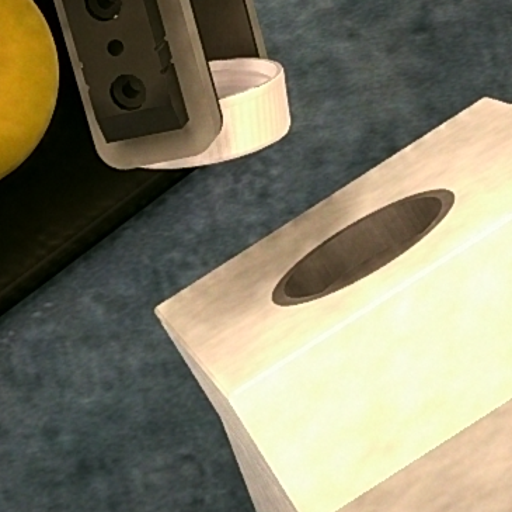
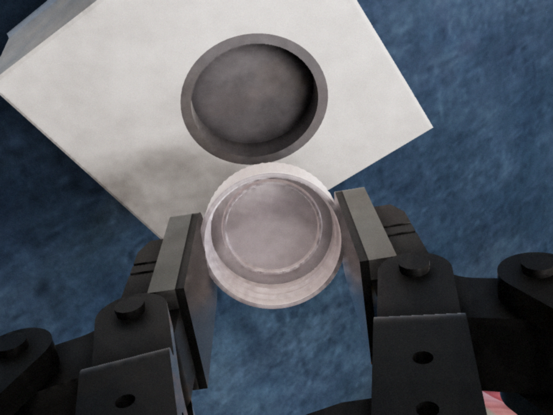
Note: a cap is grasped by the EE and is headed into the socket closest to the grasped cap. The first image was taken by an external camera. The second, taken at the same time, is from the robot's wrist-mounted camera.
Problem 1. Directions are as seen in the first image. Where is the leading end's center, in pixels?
(205, 143)
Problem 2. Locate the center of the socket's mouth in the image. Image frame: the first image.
(362, 246)
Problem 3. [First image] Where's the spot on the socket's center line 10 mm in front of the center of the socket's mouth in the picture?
(334, 200)
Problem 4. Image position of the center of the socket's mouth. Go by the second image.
(255, 103)
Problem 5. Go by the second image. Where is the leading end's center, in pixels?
(271, 225)
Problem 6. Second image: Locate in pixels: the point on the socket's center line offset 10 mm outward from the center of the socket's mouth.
(259, 123)
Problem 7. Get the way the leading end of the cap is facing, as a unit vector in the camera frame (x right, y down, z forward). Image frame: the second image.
[-0.03, -0.31, 0.95]
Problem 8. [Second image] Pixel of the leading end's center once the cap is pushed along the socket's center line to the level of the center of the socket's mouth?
(258, 155)
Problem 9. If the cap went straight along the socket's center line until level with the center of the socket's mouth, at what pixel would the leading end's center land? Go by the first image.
(288, 280)
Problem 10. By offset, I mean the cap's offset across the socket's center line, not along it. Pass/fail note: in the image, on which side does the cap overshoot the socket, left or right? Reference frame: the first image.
Left
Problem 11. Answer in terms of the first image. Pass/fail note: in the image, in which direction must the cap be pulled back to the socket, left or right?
Right
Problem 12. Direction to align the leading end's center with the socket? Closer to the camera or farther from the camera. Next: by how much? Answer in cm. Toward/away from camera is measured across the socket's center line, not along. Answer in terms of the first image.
closer, 0.69 cm
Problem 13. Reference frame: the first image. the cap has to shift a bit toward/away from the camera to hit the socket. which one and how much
toward, 6.9 mm
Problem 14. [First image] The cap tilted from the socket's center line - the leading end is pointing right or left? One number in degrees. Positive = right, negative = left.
-20
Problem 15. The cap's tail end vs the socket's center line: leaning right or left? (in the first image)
right
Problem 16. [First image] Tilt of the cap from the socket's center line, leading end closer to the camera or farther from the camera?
farther
